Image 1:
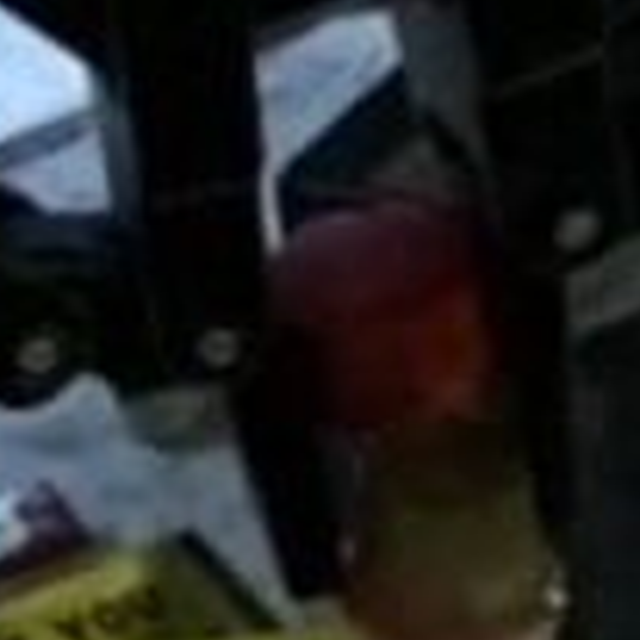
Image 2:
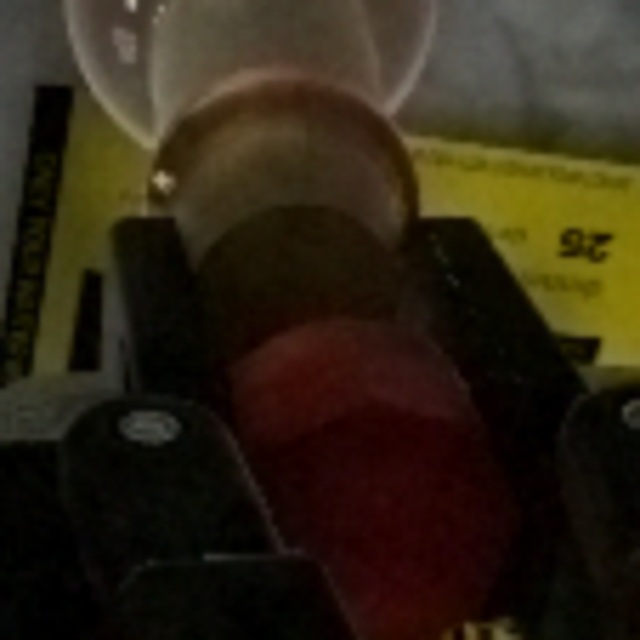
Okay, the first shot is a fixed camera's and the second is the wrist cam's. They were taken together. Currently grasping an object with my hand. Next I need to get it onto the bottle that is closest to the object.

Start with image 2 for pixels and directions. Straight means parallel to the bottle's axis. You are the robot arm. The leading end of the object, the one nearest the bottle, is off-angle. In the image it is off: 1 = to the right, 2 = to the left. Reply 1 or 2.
2
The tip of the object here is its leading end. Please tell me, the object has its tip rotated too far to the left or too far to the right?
Too far to the left.
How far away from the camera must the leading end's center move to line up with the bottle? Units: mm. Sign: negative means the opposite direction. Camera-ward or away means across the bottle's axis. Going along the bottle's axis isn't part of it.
-9.1
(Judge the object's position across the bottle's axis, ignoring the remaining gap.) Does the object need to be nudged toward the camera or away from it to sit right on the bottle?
Toward it
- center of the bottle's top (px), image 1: (440, 461)
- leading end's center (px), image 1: (379, 366)
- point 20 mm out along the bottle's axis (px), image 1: (435, 317)
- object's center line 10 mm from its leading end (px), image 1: (366, 299)
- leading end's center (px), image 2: (335, 446)
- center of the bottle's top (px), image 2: (295, 302)
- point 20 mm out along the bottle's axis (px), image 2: (310, 425)
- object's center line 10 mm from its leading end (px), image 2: (359, 509)
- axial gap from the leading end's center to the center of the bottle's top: 8.9 mm
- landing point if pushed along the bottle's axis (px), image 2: (327, 392)
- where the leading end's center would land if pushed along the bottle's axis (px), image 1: (383, 427)
